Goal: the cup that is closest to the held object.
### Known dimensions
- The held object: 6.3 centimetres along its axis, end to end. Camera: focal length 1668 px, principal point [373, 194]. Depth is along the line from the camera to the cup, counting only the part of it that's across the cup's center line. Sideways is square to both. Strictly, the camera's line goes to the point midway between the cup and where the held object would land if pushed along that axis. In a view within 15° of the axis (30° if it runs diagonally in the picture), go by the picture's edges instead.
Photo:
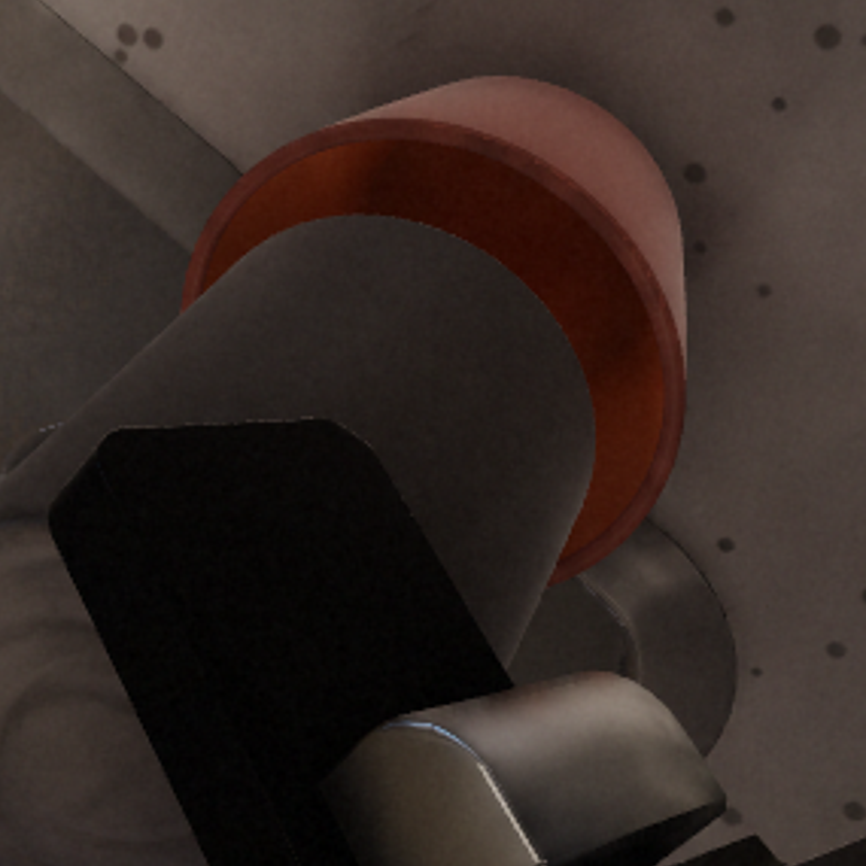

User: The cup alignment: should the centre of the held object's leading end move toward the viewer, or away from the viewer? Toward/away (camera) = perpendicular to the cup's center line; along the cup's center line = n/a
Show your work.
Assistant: Leading end at [389, 409], cup at [419, 373]
Gap along the axis ≈ 14.1 mm
Pushed straight in, it lands at [430, 350]
Its miss has a component of 24.8 px toward the viewer
Scale that way ≈ 7.78 px/mm
Offset = 24.8 / 7.78 = 3.2 mm
Answer: Away
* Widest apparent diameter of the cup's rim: 490 px
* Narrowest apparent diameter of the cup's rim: 415 px
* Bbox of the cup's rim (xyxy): [196, 143, 663, 583]
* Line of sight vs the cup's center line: 32°
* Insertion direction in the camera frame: [0.33, -0.34, 0.88]
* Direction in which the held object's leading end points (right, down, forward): [0.33, -0.34, 0.88]
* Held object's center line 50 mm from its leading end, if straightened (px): [178, 710]
